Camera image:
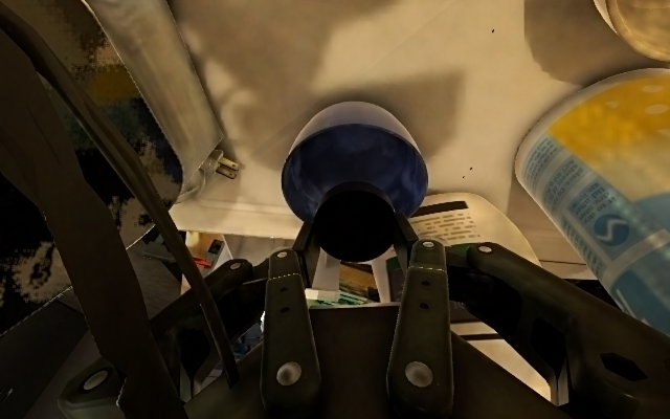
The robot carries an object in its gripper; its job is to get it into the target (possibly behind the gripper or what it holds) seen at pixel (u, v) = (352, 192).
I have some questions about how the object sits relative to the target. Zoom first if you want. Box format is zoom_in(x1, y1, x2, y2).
zoom_in(210, 0, 510, 300)
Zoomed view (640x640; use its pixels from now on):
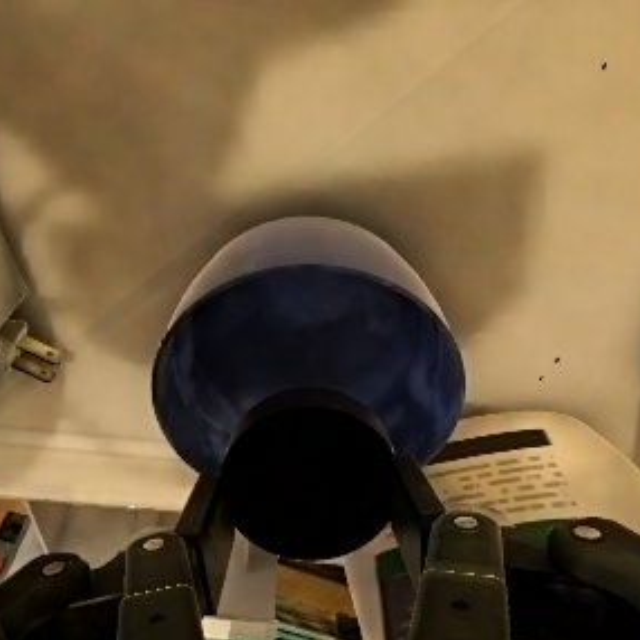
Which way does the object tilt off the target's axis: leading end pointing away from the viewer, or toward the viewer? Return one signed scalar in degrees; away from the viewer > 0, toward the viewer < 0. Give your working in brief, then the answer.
Leading end at [308, 464]
10 mm back along its center line: [308, 481]
If it were straight, that would be at [309, 490]
The difference has a component of 7.2 px toward the viewer
At about 2.32 px/mm, that's 7.2 / 2.32 = 3.1 mm
Its back end leans asin(3.1 / 10) = 18° that way, so its leading end points away from the viewer
Answer: +18
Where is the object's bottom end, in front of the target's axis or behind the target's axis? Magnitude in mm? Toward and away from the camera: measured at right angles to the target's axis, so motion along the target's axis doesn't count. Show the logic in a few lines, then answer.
Leading end at [308, 464], target at [304, 411]
Gap along the axis ≈ 30.0 mm
Pushed straight in, it lands at [307, 399]
Its miss has a component of 12.2 px toward the viewer
Scale that way ≈ 2.23 px/mm
Offset = 12.2 / 2.23 = 5.5 mm
Answer: 5.5 mm in front
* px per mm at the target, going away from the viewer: 2.2
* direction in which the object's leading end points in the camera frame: [0.07, -0.45, 0.89]
